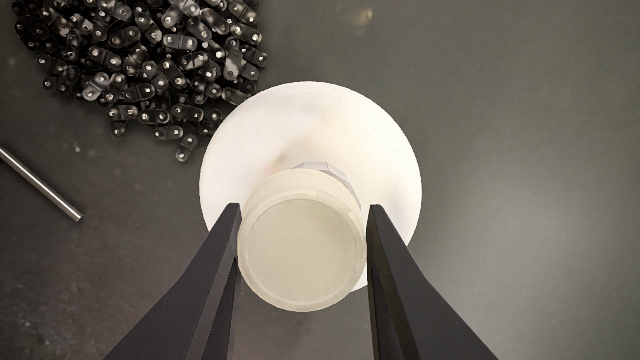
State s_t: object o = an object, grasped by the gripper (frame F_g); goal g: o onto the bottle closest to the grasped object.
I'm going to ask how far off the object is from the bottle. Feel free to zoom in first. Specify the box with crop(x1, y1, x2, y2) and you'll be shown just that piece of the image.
crop(160, 100, 390, 330)
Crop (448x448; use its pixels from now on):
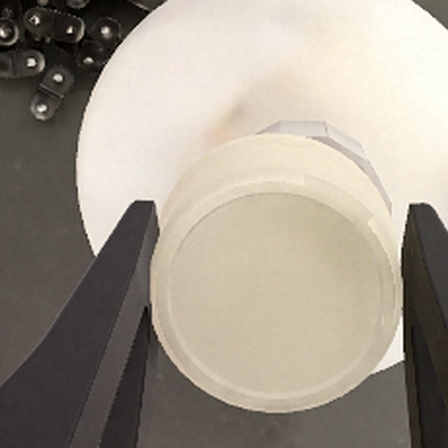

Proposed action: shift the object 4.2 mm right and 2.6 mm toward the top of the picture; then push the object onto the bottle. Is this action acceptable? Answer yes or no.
Yes. It's already straight, so go ahead.
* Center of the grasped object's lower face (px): [277, 247]
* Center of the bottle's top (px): [301, 224]
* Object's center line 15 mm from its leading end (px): [276, 275]
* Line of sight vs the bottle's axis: 14°

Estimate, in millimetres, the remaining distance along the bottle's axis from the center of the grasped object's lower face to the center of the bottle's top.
Unclear when looking along the axis: probably 0 to 14 mm. A look from the side would settle it.
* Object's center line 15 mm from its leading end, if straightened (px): [275, 273]
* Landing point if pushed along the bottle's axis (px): [277, 239]
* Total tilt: 1°
